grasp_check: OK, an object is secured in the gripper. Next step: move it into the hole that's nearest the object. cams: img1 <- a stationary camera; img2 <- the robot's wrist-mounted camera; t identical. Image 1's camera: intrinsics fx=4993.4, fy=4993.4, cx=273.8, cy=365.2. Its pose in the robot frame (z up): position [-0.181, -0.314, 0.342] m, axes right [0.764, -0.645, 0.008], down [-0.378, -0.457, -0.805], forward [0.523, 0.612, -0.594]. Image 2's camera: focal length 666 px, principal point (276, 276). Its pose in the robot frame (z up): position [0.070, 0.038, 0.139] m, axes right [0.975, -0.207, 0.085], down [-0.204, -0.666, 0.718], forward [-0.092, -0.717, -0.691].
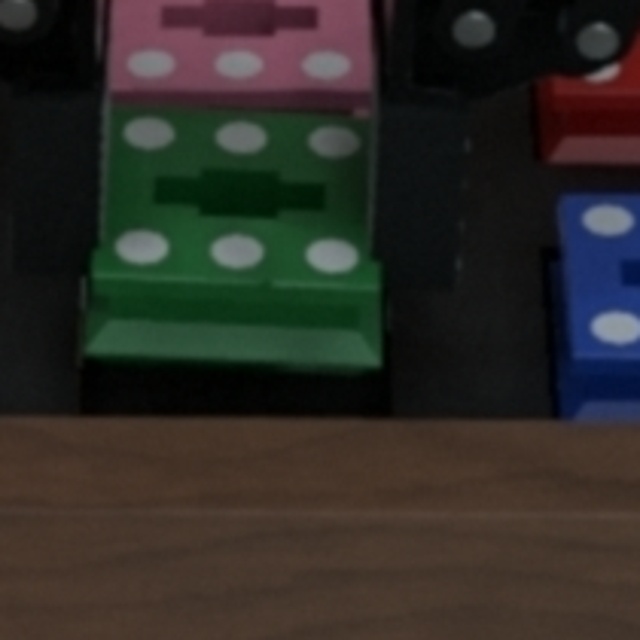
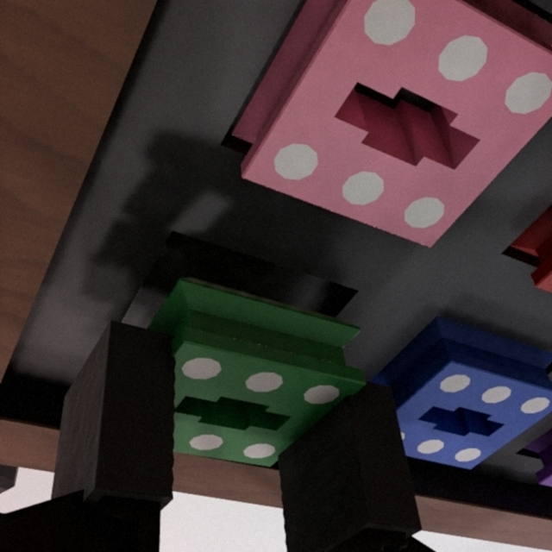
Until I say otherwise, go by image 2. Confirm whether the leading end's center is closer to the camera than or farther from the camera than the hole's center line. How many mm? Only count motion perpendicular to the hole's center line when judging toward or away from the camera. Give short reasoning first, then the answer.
Image 2: leading end at (229, 344), hole at (226, 325)
Image 1: leading end at (234, 291), hole at (235, 333)
Let g be the gap along the axis, d the offset away from image 2's camera, and s the offset to the right in image 2
s ≈ 0.3 mm
In image 2 it looks 2.6 mm out along the axis: 0.77 g + 0.64 d = 2.6
In image 1 it looks 3.9 mm out along the axis: 0.81 g - 0.53 d + 0.26 s = 3.9
Solving: g = 4.1 mm, d = -0.9 mm
Final answer: Closer, 0.9 mm
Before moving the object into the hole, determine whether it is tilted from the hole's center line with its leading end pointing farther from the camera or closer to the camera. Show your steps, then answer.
If it were straight, the object would be seen about 52° from end-on
It's seen about 55° from end-on
Its rear end leans 55 - 52 = 3° farther from the camera, so its leading end points closer to the camera
Final answer: Closer
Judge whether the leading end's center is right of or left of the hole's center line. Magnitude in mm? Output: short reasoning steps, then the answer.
Leading end at (229, 344), hole at (226, 325)
Gap along the axis ≈ 4.1 mm
Pushed straight in, it lands at (228, 321)
Its miss has a component of 2.3 px right
Scale that way ≈ 6.93 px/mm
Offset = 2.3 / 6.93 = 0.3 mm
Final answer: Right, 0.3 mm
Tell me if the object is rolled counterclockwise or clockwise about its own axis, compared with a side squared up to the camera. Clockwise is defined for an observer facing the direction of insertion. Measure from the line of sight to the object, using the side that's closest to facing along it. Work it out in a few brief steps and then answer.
Across its leading end, its midline runs from (146, 324) to (303, 361)
Square to the camera, that would run from (140, 349) to (316, 338)
So it's rolled about 28° clockwise
Final answer: Clockwise
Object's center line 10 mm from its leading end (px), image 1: (239, 202)
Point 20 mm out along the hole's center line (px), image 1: (236, 149)
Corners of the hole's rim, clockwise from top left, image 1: (83, 242), (389, 245), (394, 429), (73, 427)
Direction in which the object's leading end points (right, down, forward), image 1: [-0.04, 0.77, 0.63]
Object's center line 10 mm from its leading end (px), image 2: (233, 407)
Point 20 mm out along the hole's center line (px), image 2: (231, 449)
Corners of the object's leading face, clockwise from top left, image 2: (183, 268), (350, 315), (264, 401), (115, 371)
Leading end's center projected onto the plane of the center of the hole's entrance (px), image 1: (234, 328)
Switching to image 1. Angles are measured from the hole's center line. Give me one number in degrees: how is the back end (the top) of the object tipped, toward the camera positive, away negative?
+3°
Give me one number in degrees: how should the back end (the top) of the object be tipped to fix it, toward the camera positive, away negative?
-3°
